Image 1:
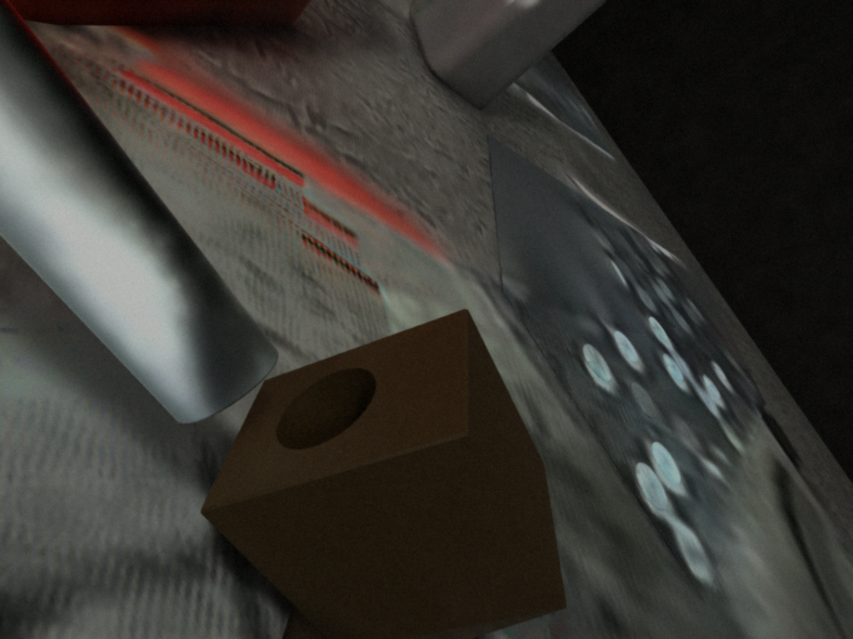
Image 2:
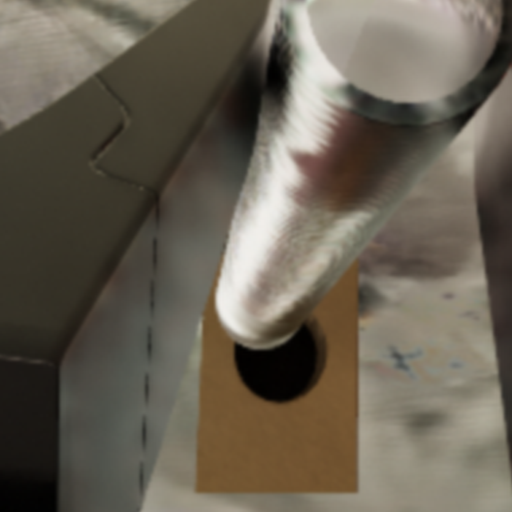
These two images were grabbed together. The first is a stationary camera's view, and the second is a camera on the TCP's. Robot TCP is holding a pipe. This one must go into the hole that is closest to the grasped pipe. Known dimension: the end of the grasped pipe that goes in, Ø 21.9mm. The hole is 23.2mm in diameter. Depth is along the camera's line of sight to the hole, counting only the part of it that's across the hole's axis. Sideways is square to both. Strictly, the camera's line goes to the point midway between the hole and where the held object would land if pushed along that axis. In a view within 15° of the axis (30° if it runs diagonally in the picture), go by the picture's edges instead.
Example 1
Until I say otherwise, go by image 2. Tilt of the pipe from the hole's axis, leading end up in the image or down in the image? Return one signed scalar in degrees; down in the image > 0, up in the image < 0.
2

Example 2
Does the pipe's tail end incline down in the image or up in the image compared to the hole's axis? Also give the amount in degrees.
up, 2°

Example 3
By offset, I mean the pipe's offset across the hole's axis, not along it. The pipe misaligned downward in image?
No

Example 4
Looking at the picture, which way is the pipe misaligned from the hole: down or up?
Up

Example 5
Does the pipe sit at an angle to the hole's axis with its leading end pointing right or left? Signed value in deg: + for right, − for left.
-1
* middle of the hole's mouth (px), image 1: (325, 406)
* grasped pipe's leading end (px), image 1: (231, 386)
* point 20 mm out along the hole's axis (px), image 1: (272, 331)
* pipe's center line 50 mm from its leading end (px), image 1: (26, 146)
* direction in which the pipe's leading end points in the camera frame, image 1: [0.45, 0.77, 0.44]
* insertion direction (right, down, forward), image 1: [0.42, 0.78, 0.47]
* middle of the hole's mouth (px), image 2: (280, 351)
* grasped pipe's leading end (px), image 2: (261, 300)
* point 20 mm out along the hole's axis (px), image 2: (284, 348)
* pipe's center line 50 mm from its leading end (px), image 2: (273, 274)
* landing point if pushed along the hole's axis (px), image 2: (259, 304)
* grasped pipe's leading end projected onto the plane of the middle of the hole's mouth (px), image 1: (274, 439)
